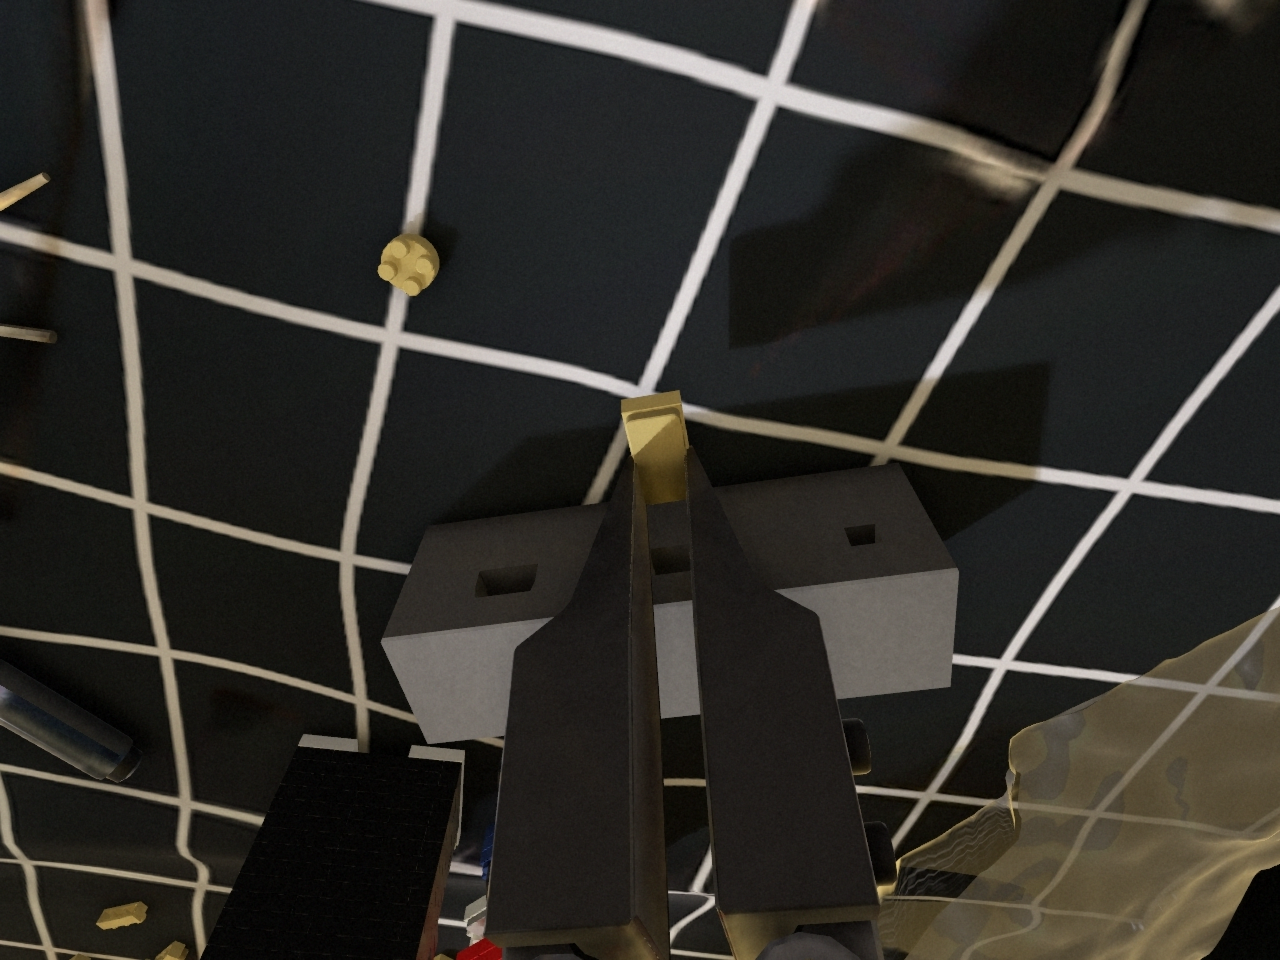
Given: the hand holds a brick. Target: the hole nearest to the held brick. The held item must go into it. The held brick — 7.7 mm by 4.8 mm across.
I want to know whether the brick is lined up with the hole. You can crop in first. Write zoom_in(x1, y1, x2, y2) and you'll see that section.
zoom_in(460, 360, 830, 730)
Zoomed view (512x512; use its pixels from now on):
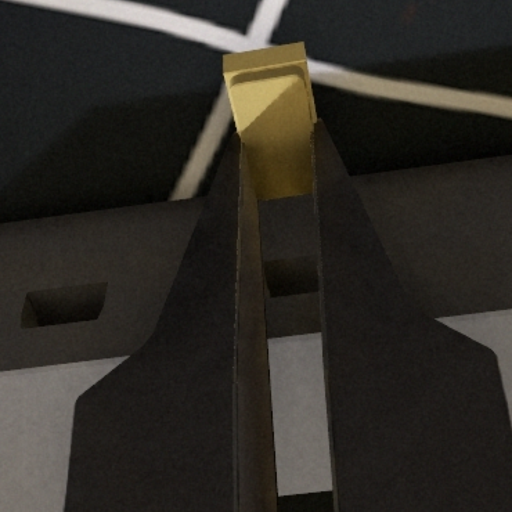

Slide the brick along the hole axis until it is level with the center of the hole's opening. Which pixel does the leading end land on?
(307, 292)

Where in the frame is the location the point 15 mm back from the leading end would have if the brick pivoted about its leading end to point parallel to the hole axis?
(267, 53)

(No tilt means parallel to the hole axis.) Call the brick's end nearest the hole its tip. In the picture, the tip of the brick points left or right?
right

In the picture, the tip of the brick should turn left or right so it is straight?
left

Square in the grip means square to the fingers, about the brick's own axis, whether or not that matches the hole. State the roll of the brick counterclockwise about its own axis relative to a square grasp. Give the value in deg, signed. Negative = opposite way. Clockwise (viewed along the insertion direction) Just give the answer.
2

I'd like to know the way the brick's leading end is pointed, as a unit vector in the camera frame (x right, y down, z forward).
[0.18, 0.74, 0.65]

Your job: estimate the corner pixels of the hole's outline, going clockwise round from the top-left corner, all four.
(262, 261), (346, 250), (351, 287), (263, 298)

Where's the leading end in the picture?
(289, 184)

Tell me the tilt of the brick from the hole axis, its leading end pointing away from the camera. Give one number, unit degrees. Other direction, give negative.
9

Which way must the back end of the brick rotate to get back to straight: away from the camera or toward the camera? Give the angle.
Away from the camera, 9°

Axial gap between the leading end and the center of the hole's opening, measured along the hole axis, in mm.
14.3 mm

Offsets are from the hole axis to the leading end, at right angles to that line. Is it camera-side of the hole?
Yes.

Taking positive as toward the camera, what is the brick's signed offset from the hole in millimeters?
+3.2 mm

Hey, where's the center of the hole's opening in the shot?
(305, 274)
